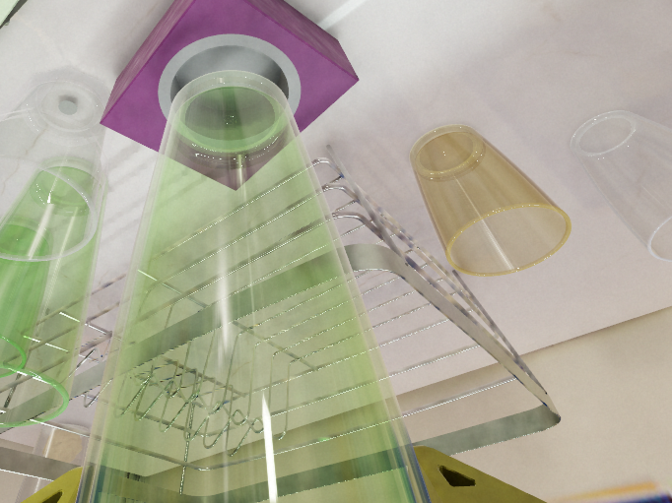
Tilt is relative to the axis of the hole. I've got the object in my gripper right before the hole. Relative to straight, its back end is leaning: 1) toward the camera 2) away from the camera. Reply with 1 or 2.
2
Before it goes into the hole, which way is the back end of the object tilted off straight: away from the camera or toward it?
The back end is tilted 5° away from the camera.
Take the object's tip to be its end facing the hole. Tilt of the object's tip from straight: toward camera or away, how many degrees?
Toward, 5°
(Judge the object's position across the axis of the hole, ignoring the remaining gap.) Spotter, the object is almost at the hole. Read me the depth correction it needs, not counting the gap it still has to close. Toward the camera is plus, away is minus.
-6.1 mm
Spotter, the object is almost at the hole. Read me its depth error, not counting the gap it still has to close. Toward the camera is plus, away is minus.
+6.1 mm
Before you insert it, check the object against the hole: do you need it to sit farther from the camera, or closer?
Farther
